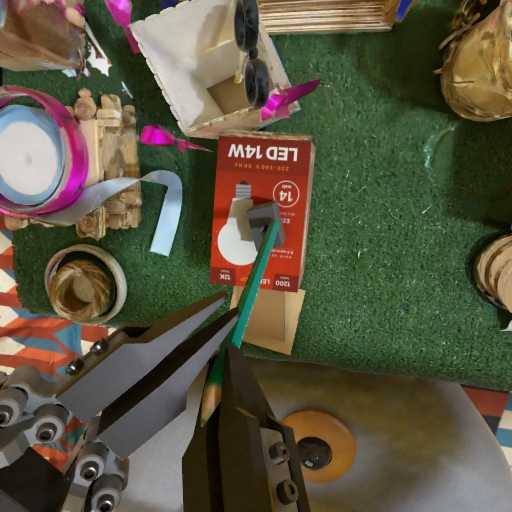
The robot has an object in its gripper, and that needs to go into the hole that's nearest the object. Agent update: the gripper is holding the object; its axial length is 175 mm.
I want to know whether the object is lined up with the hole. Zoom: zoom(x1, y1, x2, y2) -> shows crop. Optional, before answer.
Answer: zoom(230, 160, 330, 260)
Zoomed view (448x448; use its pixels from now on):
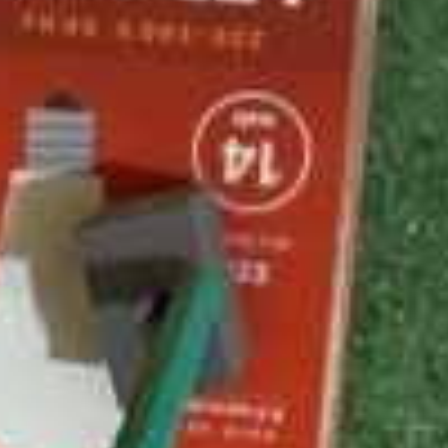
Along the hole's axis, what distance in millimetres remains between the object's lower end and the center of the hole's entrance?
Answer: Can't tell exactly when looking along the axis: roughly 0 to 24 mm. A look from the side would settle it.
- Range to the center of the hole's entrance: 28.8 cm
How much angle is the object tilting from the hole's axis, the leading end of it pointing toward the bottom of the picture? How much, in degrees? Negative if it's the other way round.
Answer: -10
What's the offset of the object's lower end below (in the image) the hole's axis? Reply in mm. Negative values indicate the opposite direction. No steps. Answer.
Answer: -6.8
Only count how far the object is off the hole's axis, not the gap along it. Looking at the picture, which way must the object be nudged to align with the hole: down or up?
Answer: Down
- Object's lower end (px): (198, 290)
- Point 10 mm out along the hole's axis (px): (153, 335)
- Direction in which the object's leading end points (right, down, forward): [0.17, -0.42, 0.89]
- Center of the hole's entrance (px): (162, 322)
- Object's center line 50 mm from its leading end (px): (150, 424)
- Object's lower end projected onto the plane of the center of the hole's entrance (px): (204, 282)
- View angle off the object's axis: 22°
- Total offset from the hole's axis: 9.6 mm
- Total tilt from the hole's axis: 10°
